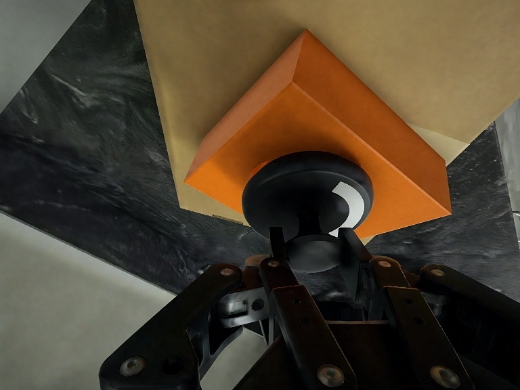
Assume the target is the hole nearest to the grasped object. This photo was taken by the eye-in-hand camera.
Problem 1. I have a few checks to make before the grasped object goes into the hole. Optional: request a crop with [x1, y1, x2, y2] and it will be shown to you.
[210, 50, 460, 300]
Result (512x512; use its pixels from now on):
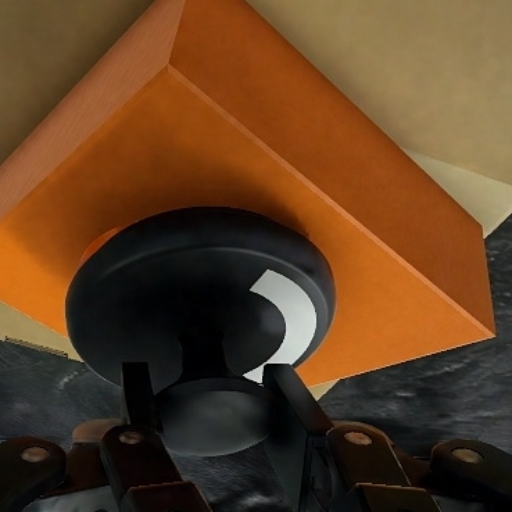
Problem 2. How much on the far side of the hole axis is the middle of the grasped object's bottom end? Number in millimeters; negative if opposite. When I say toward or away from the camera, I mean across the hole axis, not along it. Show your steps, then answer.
Leading end at (195, 292), hole at (191, 296)
Gap along the axis ≈ 10.6 mm
Pushed straight in, it lands at (200, 264)
Its miss has a component of 33.5 px towards the camera
Scale that way ≈ 1.85 px/mm
Offset = 33.5 / 1.85 = 18.1 mm
=> -18.1
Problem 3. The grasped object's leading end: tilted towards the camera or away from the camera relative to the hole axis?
away
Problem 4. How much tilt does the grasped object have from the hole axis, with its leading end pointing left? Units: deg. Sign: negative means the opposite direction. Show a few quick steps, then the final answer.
Leading end at (195, 292)
30 mm back along its center line: (206, 378)
If it were straight, that would be at (178, 382)
The difference has a component of 26.0 px right
At about 3.8 px/mm, that's 26.0 / 3.8 = 6.8 mm
Its back end leans asin(6.8 / 30) = 13° that way, so its leading end points left
=> 13
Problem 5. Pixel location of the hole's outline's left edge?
(78, 276)
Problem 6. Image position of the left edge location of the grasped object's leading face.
(80, 292)
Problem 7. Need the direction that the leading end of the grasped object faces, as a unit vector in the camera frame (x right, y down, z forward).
[0.00, -0.76, 0.64]
